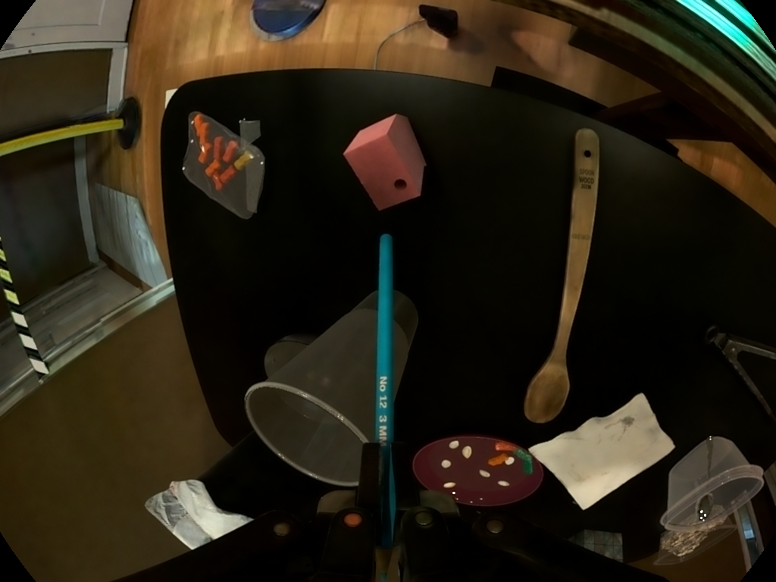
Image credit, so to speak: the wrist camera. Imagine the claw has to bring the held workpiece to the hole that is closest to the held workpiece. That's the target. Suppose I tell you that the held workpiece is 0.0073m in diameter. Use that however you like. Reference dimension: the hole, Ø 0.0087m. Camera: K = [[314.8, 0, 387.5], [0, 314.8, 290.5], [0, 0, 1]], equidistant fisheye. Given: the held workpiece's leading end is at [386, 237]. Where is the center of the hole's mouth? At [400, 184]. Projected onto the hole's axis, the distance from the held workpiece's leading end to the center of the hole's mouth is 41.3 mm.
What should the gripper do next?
Tilt the held workpiece's back end 9 degrees left and 5 degrees toward the camera, pivoting on its leading end. Shift the held workpiece 0.7 mm right and 15.2 mm toward the camera. Then guide it straight in.

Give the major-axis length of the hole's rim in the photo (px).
13

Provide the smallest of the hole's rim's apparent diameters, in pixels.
11

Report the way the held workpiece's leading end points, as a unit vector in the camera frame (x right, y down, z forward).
[0.00, -0.80, 0.60]

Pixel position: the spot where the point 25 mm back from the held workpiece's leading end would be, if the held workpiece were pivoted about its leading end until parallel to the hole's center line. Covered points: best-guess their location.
[379, 265]

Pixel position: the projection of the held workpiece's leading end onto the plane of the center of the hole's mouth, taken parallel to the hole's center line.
[394, 202]
